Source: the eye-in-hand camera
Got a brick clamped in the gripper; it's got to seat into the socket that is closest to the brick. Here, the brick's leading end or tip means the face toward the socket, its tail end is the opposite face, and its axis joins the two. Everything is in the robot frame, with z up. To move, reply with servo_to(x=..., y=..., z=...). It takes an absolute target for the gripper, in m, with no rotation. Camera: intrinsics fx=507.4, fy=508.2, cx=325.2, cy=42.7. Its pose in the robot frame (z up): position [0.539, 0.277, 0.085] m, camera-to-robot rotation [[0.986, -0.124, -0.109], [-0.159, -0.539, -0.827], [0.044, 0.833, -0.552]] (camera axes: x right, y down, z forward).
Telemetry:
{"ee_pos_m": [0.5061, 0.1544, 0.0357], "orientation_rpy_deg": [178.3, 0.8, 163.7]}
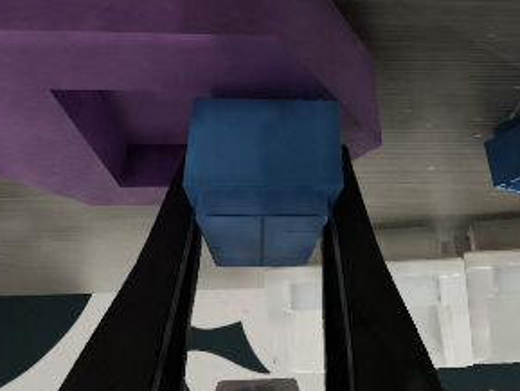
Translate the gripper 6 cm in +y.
servo_to(x=0.5061, y=0.2144, z=0.0357)
